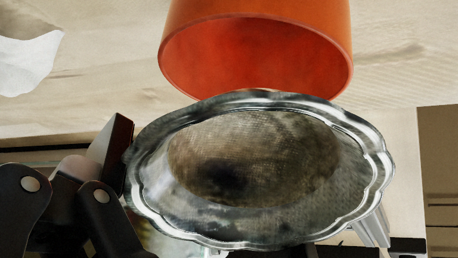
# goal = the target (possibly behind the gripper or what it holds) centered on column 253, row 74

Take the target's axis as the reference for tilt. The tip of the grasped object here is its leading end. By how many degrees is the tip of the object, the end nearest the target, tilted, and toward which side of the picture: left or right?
6.0° to the left
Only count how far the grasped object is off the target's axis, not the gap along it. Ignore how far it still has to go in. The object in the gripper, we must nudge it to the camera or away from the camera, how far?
To the camera, 4.0 mm.
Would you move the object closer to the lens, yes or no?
Yes
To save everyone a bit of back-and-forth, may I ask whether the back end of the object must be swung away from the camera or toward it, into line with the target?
Away
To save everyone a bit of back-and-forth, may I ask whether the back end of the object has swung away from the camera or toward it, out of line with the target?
Toward
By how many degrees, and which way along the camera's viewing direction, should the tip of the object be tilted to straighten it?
19.2° toward the camera
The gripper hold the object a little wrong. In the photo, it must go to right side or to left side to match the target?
Left side
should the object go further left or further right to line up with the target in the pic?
further left
